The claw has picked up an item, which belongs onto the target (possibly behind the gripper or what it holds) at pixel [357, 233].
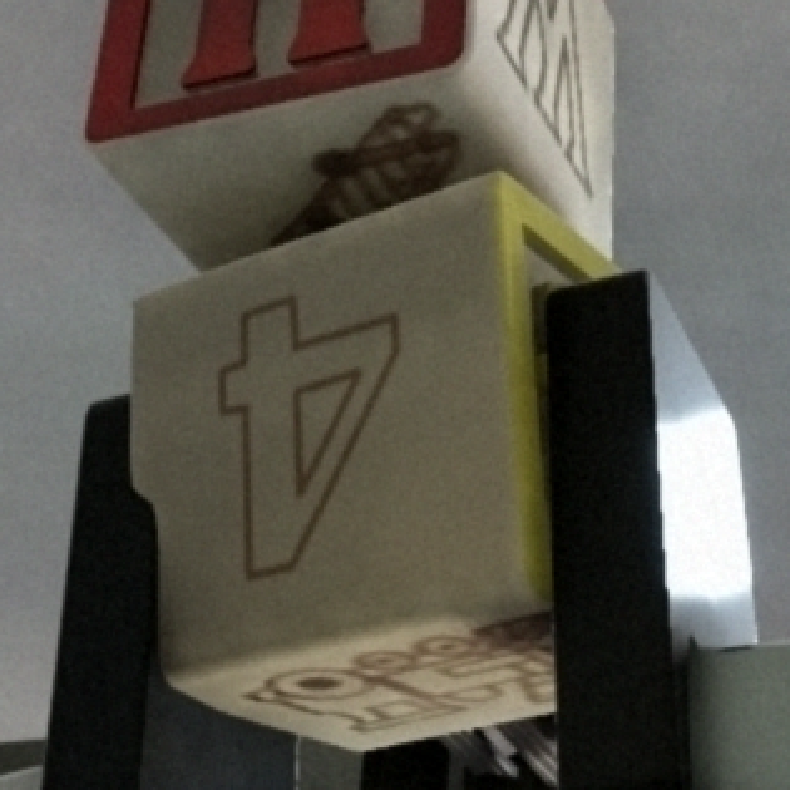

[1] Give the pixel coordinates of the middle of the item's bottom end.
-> (412, 300)
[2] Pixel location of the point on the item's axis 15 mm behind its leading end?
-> (423, 491)
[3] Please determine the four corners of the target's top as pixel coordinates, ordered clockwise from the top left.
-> (74, 150), (467, 65), (612, 307), (271, 363)
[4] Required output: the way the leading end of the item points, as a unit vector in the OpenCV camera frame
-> [-0.07, -0.92, 0.39]
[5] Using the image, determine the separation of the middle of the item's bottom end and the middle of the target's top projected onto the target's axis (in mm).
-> 5.3 mm
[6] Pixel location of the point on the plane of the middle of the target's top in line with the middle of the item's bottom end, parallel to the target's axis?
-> (416, 241)
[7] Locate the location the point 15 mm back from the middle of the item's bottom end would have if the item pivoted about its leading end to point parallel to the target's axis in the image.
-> (398, 481)
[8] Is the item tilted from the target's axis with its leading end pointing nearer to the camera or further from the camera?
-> Nearer
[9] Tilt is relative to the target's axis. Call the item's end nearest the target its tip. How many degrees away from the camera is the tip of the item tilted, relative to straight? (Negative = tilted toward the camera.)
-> -6°
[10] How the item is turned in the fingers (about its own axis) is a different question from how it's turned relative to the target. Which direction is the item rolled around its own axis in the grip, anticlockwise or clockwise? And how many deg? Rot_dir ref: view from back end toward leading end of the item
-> Anticlockwise, 8 deg
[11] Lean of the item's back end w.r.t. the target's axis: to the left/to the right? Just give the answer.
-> Right
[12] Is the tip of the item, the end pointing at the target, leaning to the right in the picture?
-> No
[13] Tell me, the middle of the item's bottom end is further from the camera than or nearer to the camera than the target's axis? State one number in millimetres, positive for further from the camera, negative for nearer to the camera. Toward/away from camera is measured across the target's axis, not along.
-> +0.4
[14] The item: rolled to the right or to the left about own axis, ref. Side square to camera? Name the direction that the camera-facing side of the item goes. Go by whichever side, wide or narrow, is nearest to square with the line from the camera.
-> Left
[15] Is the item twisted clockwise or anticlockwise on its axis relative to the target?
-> Anticlockwise
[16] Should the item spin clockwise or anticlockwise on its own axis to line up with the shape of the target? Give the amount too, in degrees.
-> Clockwise, 9 deg
